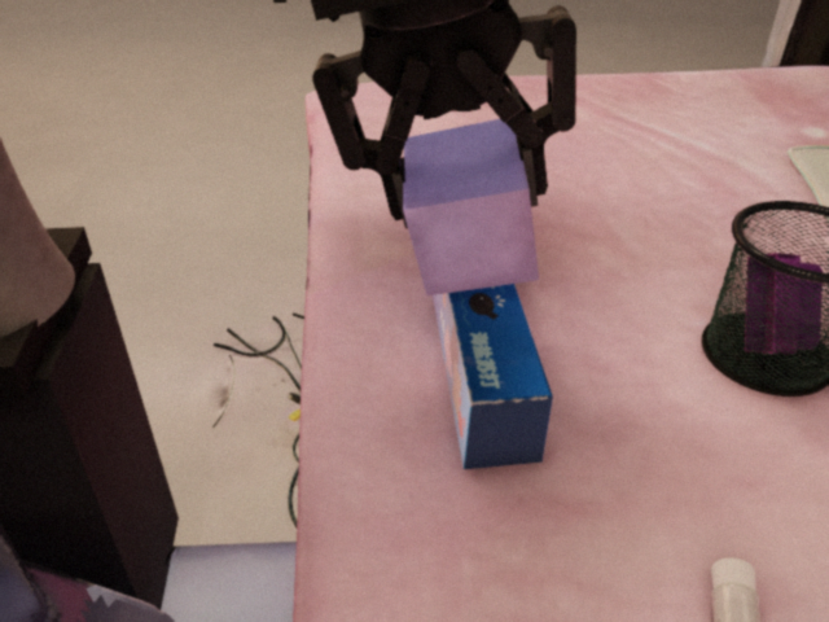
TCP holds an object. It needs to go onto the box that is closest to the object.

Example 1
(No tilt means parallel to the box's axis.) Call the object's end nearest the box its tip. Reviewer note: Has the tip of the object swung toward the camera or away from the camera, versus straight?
The tip has swung 12° away from the camera.
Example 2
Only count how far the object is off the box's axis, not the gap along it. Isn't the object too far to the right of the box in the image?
No
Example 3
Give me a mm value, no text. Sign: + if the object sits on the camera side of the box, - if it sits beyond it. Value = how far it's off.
-12.3
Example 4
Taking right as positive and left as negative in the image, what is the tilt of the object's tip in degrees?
11°
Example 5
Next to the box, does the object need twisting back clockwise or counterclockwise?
counterclockwise
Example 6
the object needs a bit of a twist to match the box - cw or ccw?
ccw
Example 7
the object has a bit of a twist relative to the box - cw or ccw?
cw
